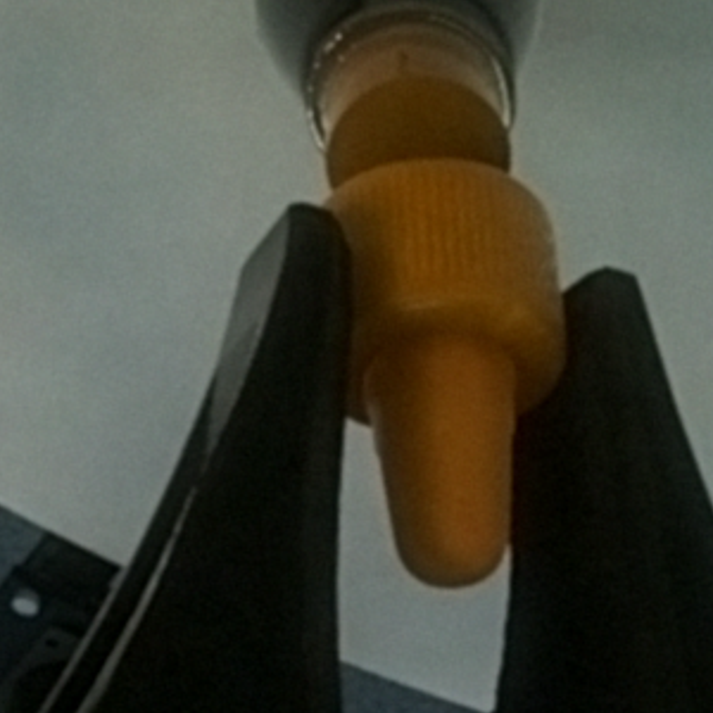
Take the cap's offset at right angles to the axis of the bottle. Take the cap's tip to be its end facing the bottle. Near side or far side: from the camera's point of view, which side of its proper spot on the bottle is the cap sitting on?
Far side
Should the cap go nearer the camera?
Yes
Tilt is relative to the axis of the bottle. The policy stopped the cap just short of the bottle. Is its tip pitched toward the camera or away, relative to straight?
Its tip is pitched toward the camera.
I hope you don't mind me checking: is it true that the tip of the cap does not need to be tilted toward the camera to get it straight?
Yes
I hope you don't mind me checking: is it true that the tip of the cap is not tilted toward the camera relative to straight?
No
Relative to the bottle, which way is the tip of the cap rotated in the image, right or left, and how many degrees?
Right, 2 degrees
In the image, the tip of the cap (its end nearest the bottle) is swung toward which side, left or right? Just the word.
right
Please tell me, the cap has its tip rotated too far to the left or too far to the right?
Too far to the right.
